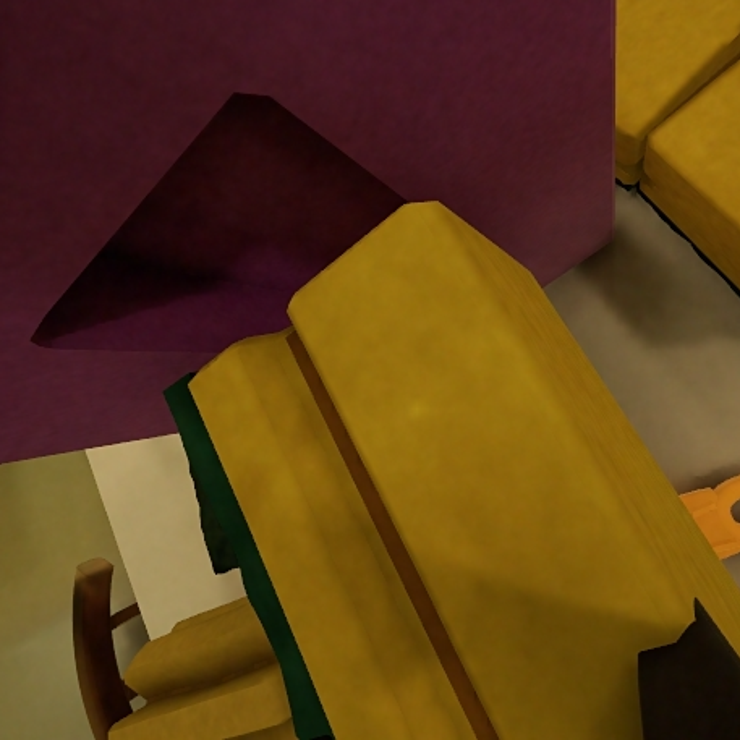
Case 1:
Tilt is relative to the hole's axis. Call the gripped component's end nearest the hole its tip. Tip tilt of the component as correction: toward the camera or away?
As correction, the tip should be tilted 5° away from the camera.

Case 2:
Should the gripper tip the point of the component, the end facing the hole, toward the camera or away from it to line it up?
Away from it

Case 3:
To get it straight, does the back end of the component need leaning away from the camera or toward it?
Toward the camera

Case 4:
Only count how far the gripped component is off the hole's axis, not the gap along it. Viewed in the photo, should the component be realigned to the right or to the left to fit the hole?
Left

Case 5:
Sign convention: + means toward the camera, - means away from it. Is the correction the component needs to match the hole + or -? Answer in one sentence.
The correction is +.

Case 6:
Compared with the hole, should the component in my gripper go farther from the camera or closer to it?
It should go closer to the camera.

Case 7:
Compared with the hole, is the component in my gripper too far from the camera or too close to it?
It's too far from the camera.
